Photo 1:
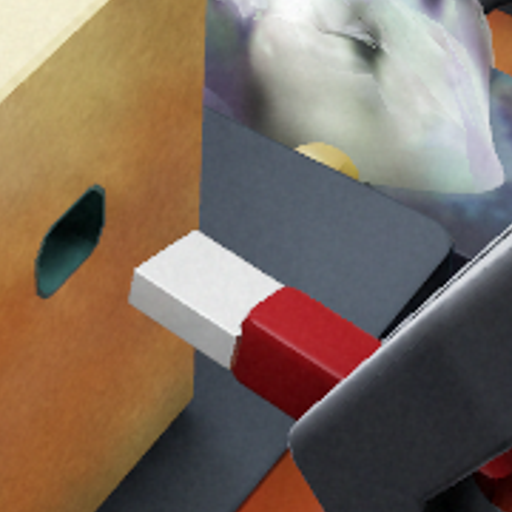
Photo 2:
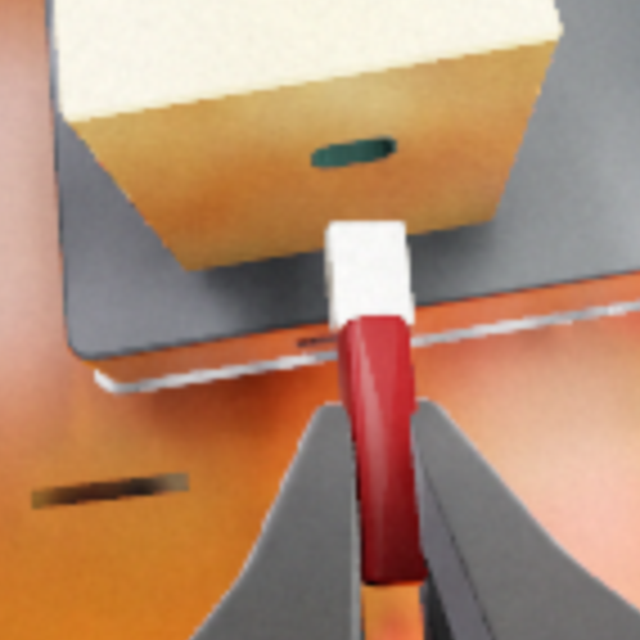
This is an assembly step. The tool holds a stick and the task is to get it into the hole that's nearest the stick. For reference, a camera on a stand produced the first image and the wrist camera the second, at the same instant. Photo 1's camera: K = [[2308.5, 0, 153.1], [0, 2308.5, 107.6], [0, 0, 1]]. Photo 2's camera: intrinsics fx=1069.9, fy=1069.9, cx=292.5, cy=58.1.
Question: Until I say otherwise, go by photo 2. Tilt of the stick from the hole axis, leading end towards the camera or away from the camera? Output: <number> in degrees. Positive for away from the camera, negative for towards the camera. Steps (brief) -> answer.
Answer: If it were straight, the stick would be seen about 76° from end-on
It's seen about 76° from end-on
Its tail end leans 76 - 76 = 0°
So: 0
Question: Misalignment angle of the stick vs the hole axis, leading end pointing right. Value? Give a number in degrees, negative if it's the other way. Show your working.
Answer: Leading end at (363, 226)
30 mm back along its center line: (389, 538)
If it were straight, that would be at (419, 534)
The difference has a component of 30.6 px left
At about 10.62 px/mm, that's 30.6 / 10.62 = 2.9 mm
Its tail end leans asin(2.9 / 30) = 6° that way, so its leading end points right
So: 6
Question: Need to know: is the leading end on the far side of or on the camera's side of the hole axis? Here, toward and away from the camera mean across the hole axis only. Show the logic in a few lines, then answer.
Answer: Photo 2: leading end at (363, 226), hole at (354, 153)
Photo 1: leading end at (160, 265), hole at (70, 241)
Let g be the gap along the axis, d the offset away from photo 2's camera, and s the offset to the right in photo 2
s ≈ -0.4 mm
In photo 2 it looks 7.7 mm out along the axis: 0.95 g + 0.31 d = 7.7
In photo 1 it looks -1.8 mm across the axis (down is positive): 0.55 d - 0.83 s = -1.8
Solving: g = 9.4 mm, d = -3.9 mm
So: Camera's side
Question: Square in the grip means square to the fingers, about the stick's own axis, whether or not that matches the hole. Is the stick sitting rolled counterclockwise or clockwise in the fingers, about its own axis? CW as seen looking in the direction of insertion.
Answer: Clockwise
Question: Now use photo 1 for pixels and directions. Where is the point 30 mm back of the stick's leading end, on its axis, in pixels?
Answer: (469, 466)
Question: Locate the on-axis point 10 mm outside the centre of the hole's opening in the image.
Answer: (170, 295)
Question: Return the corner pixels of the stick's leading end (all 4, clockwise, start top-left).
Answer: (132, 268), (195, 227), (187, 262), (125, 303)
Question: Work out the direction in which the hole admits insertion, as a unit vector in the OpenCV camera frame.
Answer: [-0.82, -0.41, 0.40]
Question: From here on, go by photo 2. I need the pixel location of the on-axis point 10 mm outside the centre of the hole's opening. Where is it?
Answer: (370, 239)
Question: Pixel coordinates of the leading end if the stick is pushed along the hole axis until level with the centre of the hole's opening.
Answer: (348, 143)
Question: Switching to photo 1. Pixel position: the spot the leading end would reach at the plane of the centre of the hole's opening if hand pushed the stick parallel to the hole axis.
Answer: (66, 214)
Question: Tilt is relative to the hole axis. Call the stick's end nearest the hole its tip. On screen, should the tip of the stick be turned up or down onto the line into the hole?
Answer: down
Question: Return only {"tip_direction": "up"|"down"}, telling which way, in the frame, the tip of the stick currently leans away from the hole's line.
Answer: {"tip_direction": "up"}
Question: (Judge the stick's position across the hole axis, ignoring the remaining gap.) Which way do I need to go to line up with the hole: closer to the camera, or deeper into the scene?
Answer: Deeper into the scene.
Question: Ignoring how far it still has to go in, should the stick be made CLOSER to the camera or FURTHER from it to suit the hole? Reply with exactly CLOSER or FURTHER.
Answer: FURTHER
